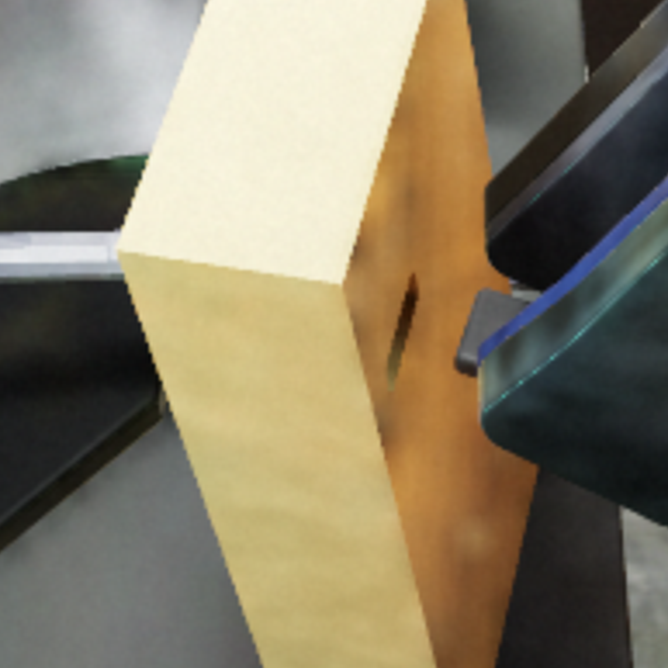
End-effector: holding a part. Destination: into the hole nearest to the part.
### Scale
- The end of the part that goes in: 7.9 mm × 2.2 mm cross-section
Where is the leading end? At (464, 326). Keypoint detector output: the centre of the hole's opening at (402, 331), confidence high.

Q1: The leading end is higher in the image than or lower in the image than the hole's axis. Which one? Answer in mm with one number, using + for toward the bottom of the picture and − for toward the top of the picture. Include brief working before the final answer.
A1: Leading end at (464, 326), hole at (402, 331)
Gap along the axis ≈ 4.2 mm
Pushed straight in, it lands at (411, 318)
Its miss has a component of 13.7 px toward the top of the picture
Scale that way ≈ 13.09 px/mm
Offset = 13.7 / 13.09 = 1.0 mm
Answer: -1.0

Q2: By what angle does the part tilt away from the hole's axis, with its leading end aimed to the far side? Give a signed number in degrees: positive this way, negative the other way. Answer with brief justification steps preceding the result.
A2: If it were straight, the part would be seen about 78° from end-on
It's seen about 88° from end-on
Its tail end leans 88 - 78 = 10° to the far side, so its leading end points to the near side
Answer: -10

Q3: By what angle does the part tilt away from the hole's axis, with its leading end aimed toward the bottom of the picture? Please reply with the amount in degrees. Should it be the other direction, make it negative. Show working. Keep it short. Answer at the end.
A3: Leading end at (464, 326)
10 mm back along its center line: (591, 367)
If it were straight, that would be at (594, 347)
The difference has a component of 21.1 px toward the bottom of the picture
At about 13.34 px/mm, that's 21.1 / 13.34 = 1.6 mm
Its tail end leans asin(1.6 / 10) = 9° that way, so its leading end points toward the top of the picture
Answer: -9

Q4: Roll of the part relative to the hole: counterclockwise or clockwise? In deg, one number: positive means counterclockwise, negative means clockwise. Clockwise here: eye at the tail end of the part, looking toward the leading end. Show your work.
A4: Across its leading end, its midline runs from (452, 365) to (476, 290)
Matched to the hole, that would run from (451, 369) to (477, 285)
So it's rolled about 9° clockwise
Answer: -9

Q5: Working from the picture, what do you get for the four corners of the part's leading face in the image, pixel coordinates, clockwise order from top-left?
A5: (478, 280), (474, 299), (450, 374), (455, 355)

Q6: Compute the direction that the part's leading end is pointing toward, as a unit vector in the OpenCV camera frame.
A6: [-0.94, -0.27, 0.23]

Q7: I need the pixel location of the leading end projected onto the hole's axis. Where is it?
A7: (456, 339)
